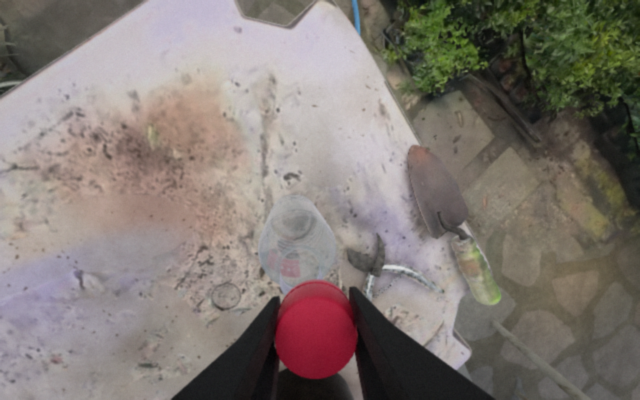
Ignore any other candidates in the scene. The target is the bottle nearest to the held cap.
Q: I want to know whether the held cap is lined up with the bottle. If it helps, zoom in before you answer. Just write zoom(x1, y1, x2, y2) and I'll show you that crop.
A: zoom(230, 230, 400, 400)
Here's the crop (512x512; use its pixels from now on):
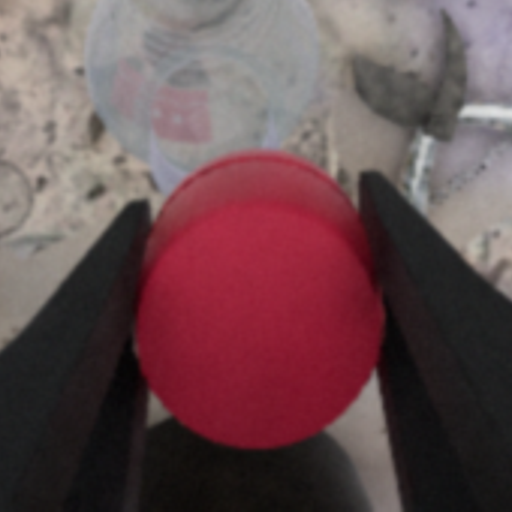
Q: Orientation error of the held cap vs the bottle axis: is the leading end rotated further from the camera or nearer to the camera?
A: Further
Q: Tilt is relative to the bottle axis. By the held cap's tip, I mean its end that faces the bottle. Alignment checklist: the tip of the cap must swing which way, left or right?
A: left
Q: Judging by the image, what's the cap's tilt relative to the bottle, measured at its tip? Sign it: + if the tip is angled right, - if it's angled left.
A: 5°
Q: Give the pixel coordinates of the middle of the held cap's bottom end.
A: [258, 256]
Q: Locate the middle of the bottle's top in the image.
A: [215, 153]
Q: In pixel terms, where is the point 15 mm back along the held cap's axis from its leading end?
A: [258, 316]
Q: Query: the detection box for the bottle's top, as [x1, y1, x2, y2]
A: [149, 91, 279, 214]
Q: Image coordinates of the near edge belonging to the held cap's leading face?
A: [243, 148]
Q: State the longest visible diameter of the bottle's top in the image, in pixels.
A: 133 px
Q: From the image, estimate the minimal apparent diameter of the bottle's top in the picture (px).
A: 122 px
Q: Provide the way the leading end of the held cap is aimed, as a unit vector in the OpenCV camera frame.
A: [-0.02, -0.02, 1.00]
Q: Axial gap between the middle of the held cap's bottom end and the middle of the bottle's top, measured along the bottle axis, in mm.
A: 34 mm
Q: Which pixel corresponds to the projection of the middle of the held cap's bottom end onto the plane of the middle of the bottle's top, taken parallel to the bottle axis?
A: [238, 149]
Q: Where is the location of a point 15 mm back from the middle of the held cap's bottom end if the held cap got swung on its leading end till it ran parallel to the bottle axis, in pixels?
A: [271, 328]
